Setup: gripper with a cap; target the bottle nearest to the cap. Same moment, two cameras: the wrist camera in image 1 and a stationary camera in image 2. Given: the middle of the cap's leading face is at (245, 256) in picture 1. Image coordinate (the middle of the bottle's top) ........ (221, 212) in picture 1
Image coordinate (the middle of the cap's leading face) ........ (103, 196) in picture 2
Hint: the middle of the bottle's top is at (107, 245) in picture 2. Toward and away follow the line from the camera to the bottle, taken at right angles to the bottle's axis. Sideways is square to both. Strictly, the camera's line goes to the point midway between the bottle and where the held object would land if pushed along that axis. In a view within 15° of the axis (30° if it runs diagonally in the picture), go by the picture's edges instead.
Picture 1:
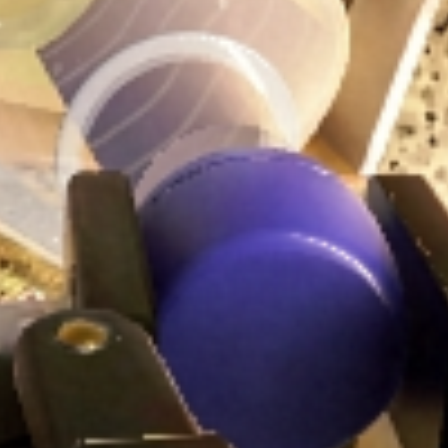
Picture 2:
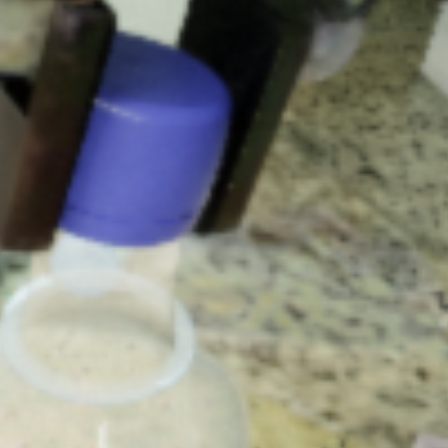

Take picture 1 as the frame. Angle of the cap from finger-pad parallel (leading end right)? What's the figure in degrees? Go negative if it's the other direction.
0

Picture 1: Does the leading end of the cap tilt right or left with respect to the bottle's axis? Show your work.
Leading end at (245, 256)
20 mm back along its center line: (273, 350)
If it were straight, that would be at (306, 345)
The difference has a component of 30.5 px left
At about 9.68 px/mm, that's 30.5 / 9.68 = 3.2 mm
Its tail end leans asin(3.2 / 20) = 9° that way, so its leading end points right
=> right
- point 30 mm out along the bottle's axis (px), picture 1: (309, 339)
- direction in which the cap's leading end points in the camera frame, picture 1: [-0.04, -0.38, 0.93]
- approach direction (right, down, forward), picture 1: [-0.22, -0.36, 0.91]
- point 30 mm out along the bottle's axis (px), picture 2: (124, 75)
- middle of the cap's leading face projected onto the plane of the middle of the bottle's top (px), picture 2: (99, 239)
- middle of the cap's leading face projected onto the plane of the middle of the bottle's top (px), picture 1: (223, 224)
